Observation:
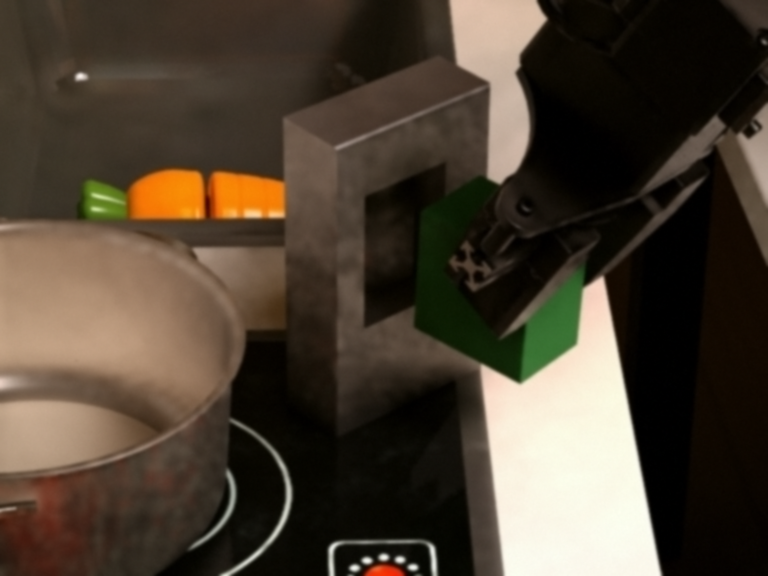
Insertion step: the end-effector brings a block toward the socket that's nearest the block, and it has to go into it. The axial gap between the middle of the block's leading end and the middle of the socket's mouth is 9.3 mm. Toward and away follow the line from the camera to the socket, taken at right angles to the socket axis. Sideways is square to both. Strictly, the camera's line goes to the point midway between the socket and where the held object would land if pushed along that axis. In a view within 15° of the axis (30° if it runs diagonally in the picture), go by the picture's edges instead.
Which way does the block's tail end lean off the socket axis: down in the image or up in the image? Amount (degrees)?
up, 4°
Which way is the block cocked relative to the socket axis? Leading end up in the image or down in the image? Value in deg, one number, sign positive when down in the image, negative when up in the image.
4
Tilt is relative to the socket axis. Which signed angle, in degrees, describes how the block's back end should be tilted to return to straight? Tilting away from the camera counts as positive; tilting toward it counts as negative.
-9°
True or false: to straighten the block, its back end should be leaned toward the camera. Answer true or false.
true
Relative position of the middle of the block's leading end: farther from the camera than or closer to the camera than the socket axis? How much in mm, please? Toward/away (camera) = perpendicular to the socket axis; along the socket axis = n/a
farther, 5.3 mm
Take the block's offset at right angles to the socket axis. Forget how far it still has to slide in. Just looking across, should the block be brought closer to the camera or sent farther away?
closer
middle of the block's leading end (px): (446, 251)
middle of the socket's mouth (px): (404, 245)
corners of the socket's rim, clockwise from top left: (364, 196), (446, 161), (443, 292), (364, 328)
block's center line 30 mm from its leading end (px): (532, 295)
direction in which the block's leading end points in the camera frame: [-0.76, -0.40, 0.51]
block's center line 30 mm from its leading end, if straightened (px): (521, 296)
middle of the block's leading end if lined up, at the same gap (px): (427, 259)
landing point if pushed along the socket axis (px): (423, 237)
